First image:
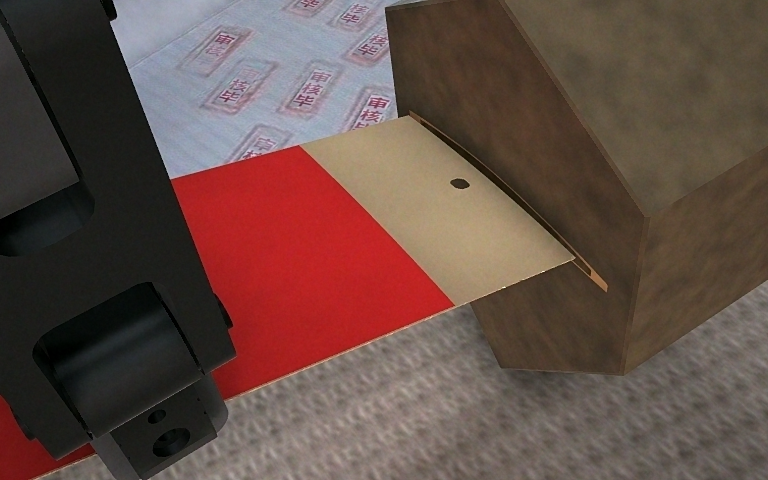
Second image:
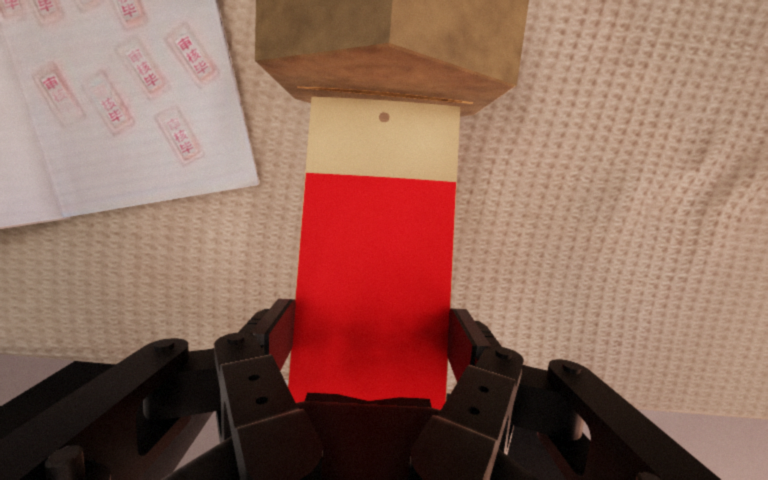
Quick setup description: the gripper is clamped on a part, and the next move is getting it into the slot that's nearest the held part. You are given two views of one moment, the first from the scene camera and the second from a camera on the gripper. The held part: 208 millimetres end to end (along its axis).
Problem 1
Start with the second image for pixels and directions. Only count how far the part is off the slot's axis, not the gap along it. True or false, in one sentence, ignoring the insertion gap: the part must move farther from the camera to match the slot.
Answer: True, it must move farther from the camera.
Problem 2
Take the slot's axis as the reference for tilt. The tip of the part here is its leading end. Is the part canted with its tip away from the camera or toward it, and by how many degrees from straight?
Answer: Tip away from the camera, 14.1°
